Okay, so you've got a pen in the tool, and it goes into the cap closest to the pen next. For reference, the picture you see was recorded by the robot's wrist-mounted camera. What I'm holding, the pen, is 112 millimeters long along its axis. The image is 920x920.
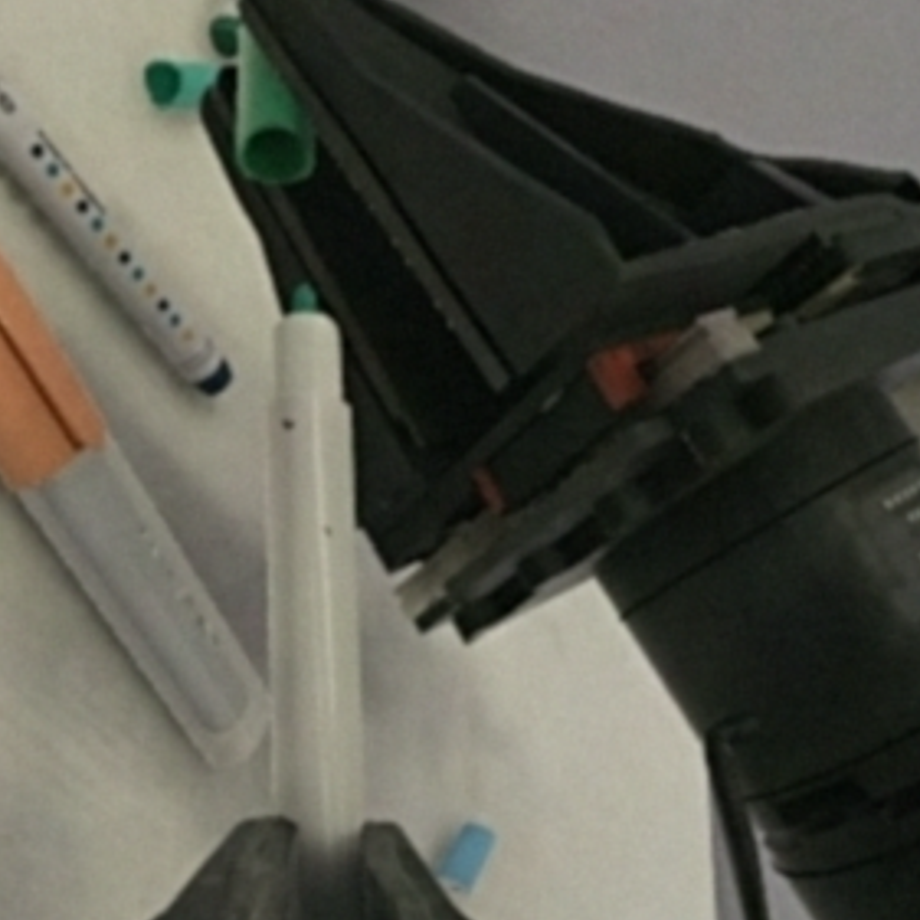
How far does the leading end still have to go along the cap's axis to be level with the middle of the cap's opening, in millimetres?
29 mm

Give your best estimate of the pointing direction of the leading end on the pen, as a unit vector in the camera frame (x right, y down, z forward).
[-0.04, -0.98, 0.18]

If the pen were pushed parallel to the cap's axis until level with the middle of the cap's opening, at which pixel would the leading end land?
(301,144)

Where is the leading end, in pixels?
(303,286)

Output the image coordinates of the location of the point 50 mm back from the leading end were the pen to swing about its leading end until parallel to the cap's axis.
(307,596)

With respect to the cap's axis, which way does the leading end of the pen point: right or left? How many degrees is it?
left, 1°

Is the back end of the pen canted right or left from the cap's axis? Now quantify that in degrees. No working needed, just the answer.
right, 1°

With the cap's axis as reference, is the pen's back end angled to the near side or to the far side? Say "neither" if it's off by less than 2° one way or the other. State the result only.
far side

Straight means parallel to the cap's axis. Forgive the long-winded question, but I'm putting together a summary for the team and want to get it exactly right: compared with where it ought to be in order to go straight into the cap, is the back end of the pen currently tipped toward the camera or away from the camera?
Away

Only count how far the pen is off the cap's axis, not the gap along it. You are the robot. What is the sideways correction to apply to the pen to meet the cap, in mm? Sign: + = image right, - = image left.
-4 mm

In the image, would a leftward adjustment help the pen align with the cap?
Yes

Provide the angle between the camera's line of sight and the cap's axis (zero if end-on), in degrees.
40°

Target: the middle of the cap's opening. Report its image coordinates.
(275,155)

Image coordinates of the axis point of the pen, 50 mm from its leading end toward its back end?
(314,631)
